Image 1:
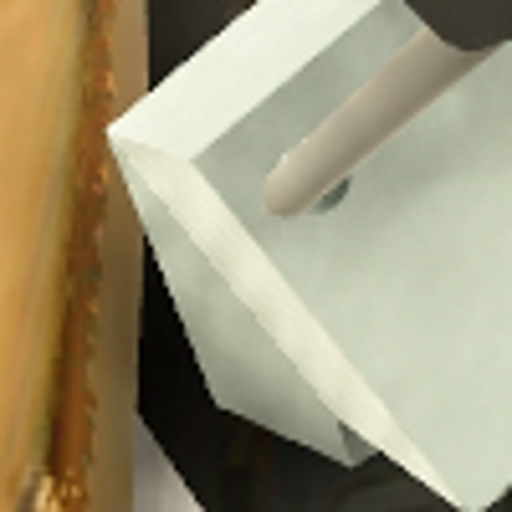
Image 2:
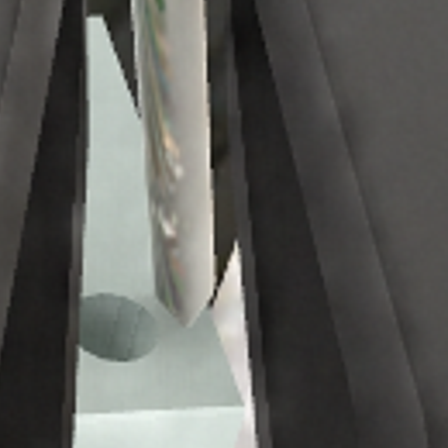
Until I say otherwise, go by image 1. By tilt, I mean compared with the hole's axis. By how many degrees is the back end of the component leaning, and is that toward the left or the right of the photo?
6°, toward the right.
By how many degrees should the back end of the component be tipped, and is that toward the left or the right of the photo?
6°, toward the left.
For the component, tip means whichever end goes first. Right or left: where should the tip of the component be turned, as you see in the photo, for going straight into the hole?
right
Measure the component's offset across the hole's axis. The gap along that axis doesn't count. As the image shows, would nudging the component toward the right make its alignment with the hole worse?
No
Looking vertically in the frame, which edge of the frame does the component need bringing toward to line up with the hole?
The top edge
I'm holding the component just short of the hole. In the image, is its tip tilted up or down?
Down
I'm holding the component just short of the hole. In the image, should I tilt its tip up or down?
Up
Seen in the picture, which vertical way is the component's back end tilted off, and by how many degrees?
Up, 20°
